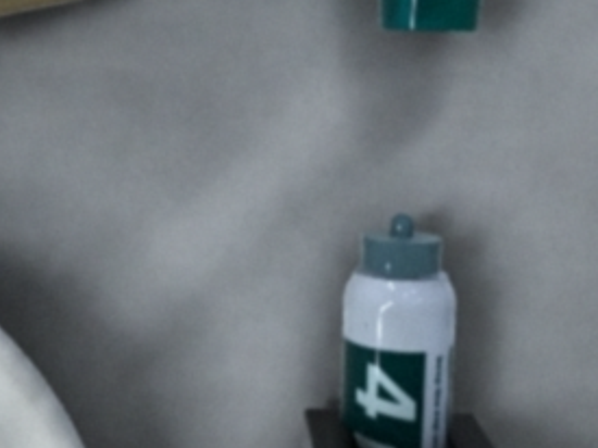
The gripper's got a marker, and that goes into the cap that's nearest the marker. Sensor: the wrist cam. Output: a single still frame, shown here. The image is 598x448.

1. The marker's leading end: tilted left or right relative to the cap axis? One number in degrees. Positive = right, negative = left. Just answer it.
-1
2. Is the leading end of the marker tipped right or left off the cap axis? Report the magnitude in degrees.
Left, 1°
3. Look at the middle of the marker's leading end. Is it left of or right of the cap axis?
Left
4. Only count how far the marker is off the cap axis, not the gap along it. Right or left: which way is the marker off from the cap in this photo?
It's off to the left.
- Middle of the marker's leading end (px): (402, 213)
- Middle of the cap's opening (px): (428, 30)
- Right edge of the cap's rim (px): (473, 32)
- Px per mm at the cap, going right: 6.6
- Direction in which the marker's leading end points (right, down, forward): [0.02, -1.00, -0.08]
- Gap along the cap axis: 28.9 mm
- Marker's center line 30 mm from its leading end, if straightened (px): (393, 394)
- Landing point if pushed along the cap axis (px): (412, 30)
